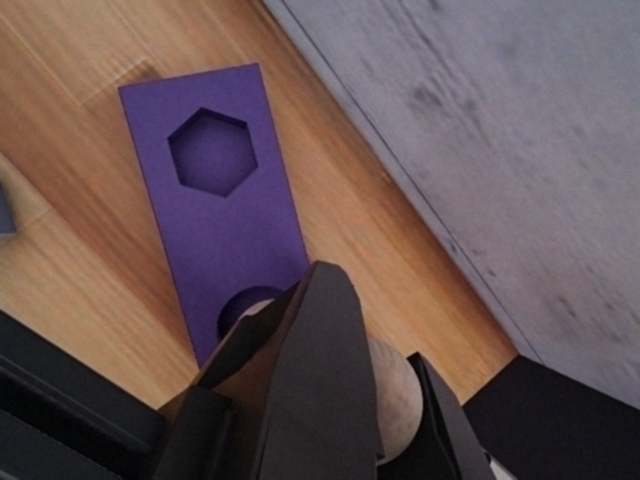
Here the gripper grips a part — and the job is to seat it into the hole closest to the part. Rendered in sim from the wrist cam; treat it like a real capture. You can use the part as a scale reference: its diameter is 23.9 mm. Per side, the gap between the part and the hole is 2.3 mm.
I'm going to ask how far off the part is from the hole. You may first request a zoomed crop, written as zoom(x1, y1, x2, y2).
zoom(170, 170, 480, 480)
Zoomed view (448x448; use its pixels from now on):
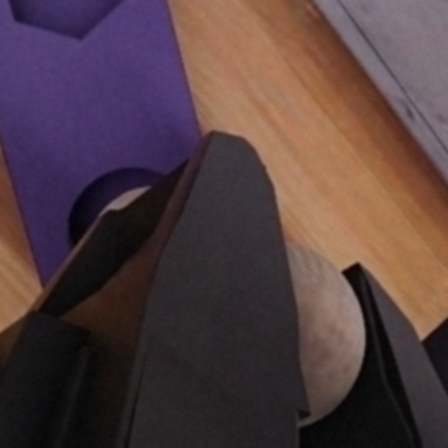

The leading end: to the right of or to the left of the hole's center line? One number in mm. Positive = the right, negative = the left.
+1.8

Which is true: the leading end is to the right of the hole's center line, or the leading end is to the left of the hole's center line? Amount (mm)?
1.8 mm right

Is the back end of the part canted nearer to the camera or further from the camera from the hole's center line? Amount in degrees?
1.4° nearer

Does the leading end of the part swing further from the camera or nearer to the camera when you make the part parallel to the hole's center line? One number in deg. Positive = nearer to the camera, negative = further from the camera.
+1.4

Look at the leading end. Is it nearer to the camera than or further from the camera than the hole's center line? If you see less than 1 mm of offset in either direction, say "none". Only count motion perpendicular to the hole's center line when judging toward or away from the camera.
none

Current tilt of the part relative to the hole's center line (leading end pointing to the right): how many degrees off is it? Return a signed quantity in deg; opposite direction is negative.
-12.4

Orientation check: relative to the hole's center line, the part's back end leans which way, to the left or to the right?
Right

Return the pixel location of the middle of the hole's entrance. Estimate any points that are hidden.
[132, 230]

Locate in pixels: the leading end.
[147, 248]

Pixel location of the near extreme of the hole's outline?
[112, 170]

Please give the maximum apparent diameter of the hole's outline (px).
130

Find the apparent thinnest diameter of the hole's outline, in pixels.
122

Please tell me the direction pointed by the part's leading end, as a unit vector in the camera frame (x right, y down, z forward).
[-0.41, 0.04, 0.91]

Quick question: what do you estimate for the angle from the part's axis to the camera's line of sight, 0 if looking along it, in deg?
20.7

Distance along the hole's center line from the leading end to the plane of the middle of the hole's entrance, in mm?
18.1 mm

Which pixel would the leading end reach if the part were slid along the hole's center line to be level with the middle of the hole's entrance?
[138, 224]
